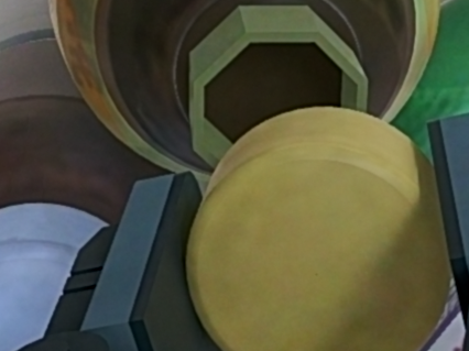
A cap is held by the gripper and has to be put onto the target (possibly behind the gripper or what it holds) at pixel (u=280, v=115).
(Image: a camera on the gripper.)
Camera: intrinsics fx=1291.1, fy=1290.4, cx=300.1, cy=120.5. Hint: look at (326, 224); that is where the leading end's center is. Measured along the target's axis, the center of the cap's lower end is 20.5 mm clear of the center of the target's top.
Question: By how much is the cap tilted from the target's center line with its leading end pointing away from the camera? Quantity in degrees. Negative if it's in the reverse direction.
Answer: +9

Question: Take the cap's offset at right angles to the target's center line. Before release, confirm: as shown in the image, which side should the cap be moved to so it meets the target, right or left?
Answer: Left

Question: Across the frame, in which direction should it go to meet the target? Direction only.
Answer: left

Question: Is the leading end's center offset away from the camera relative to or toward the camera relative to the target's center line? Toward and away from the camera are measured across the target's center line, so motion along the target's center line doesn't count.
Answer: Away

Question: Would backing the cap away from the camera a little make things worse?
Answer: Yes

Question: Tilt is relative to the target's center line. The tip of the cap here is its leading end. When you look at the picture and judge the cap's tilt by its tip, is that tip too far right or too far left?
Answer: The tip is too far right.
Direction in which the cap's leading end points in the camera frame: [0.08, -0.26, 0.96]
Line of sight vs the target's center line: 21 degrees
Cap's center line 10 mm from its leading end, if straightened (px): (338, 260)
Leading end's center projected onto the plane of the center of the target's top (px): (306, 161)
